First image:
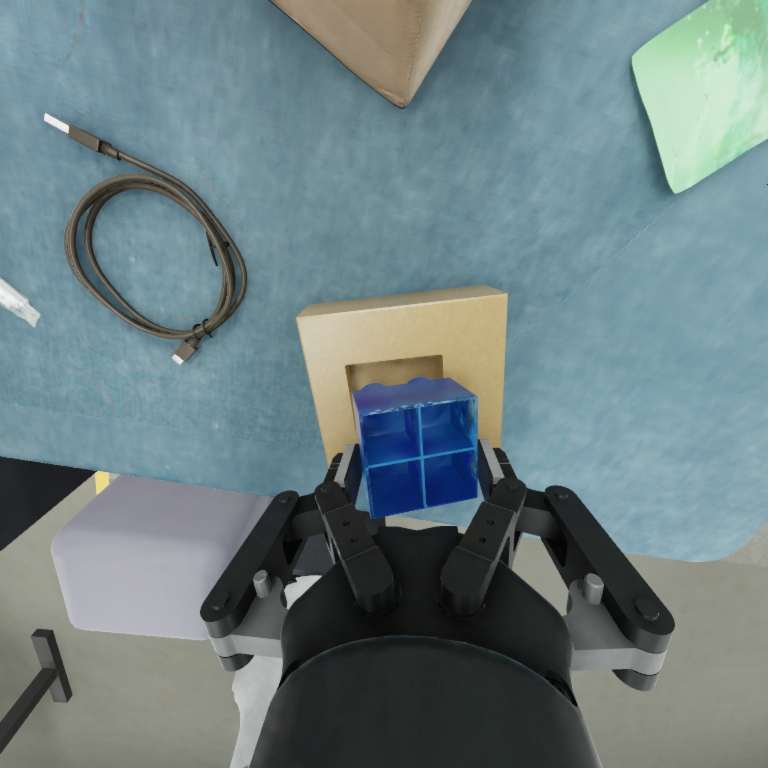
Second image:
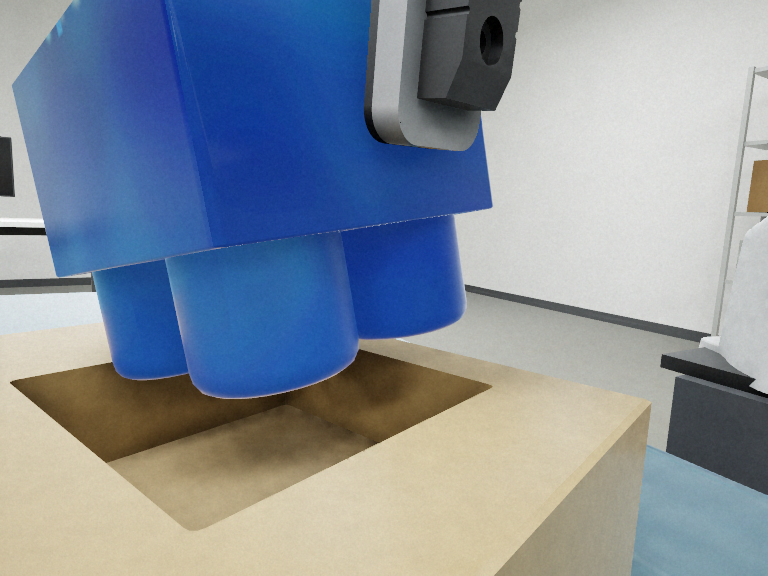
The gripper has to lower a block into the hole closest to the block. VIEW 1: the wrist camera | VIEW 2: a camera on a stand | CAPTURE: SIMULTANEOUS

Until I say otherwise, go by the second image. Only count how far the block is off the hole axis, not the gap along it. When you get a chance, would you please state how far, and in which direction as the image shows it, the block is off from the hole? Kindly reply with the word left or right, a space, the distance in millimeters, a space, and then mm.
right 6.9 mm
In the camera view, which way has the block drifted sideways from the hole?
To the right
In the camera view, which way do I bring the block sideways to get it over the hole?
To the left
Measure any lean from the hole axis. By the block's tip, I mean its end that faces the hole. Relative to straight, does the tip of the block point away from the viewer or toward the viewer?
toward
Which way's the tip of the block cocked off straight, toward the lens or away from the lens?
Toward
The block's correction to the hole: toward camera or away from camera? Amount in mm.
Toward camera, 4.4 mm.
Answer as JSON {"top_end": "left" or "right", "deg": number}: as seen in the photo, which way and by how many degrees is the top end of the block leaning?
{"top_end": "left", "deg": 11}
